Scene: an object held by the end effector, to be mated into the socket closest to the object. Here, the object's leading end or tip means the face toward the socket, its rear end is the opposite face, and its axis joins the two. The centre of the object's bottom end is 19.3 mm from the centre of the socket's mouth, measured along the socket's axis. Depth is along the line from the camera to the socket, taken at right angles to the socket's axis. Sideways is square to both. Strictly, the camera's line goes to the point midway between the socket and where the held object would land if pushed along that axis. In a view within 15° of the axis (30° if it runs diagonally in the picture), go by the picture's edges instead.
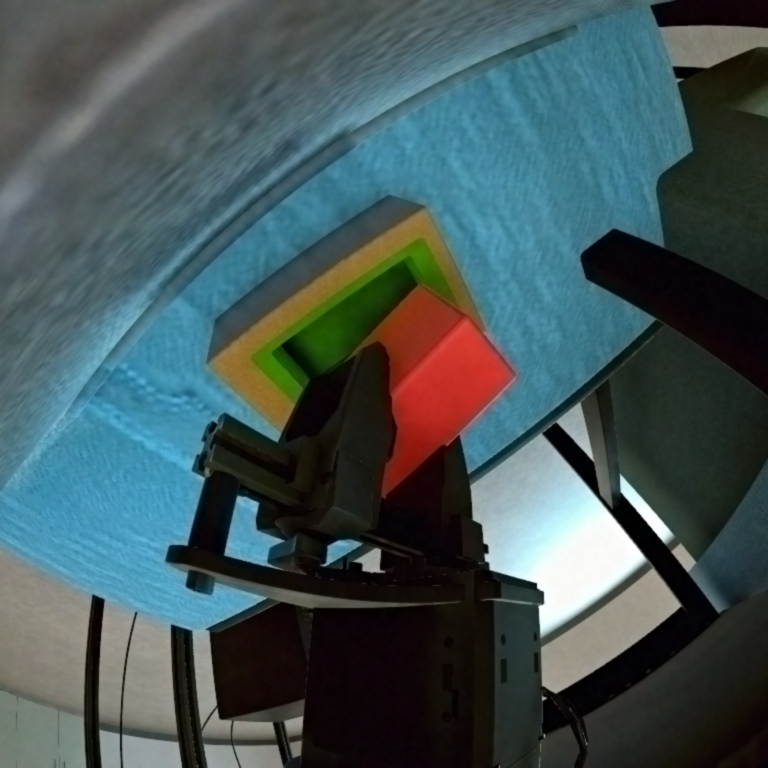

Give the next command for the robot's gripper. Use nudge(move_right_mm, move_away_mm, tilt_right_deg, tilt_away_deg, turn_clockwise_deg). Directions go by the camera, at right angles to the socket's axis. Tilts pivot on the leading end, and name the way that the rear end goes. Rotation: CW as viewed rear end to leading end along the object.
nudge(0.1, -7.2, -2, 2, 12)
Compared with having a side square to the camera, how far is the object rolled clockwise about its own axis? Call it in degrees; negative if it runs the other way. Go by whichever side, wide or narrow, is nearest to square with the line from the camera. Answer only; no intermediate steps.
-14.4
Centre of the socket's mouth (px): [360, 333]
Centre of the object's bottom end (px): [384, 374]
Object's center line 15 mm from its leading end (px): [399, 397]
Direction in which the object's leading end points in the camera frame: [-0.32, -0.50, 0.81]
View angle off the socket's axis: 29.5°
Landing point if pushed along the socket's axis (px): [369, 347]
